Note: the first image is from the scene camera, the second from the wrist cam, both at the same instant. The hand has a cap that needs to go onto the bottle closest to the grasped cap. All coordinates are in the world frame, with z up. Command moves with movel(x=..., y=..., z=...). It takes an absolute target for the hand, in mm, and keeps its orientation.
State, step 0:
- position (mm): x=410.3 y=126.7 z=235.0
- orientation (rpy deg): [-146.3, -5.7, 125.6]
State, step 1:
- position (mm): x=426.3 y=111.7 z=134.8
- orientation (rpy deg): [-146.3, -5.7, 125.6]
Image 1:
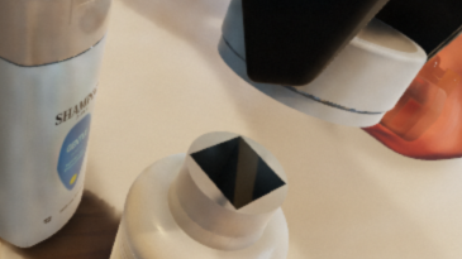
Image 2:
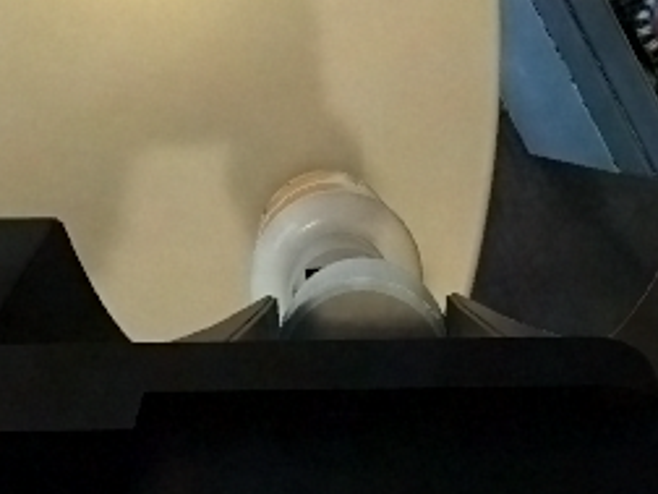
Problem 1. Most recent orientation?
[-146.3, -5.7, 125.6]
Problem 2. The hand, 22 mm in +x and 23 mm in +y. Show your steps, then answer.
Now at x=426.3 y=111.7 z=134.8
Move by x=22.0 y=23.0 z=0.0
x: 426.3 + 22.0 = 448.3
y: 111.7 + 23.0 = 134.7
z: 134.8 + 0.0 = 134.8
Answer: movel(x=448.3, y=134.7, z=134.8)
